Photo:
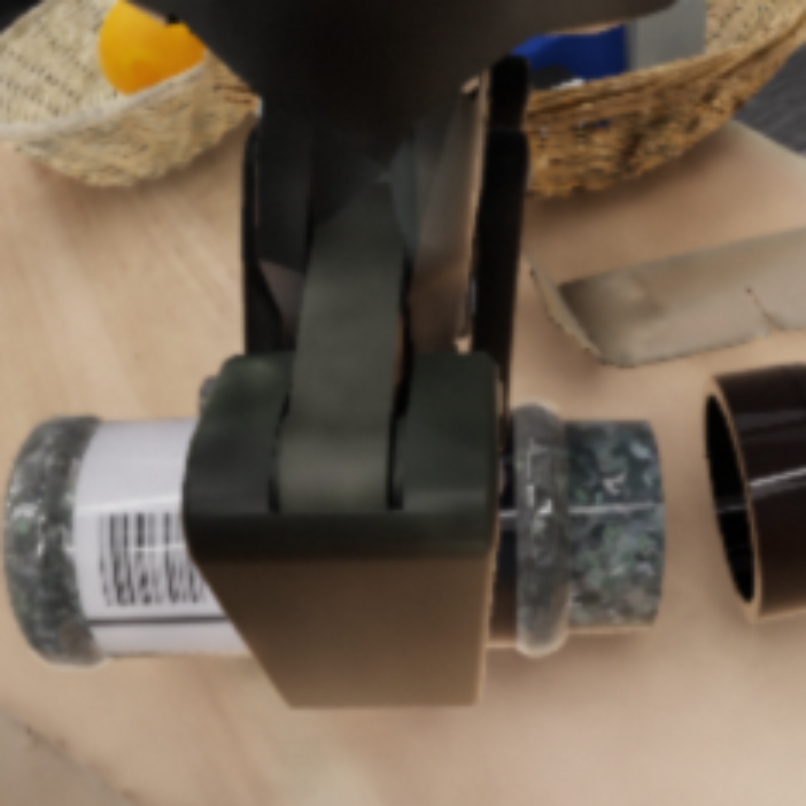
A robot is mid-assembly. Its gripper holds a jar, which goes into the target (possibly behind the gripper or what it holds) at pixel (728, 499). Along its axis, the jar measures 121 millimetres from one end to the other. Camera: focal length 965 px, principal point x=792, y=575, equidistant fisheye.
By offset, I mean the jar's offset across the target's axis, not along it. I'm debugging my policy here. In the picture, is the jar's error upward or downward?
Downward
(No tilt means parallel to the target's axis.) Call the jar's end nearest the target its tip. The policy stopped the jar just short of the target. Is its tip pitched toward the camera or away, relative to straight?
Its tip is pitched away from the camera.
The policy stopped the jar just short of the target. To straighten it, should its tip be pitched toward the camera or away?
Its tip should be pitched toward the camera.
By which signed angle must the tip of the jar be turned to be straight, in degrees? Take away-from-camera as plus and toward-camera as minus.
-7°
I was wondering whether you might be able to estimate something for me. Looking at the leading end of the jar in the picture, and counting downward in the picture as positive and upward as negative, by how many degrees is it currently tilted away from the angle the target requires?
+10°
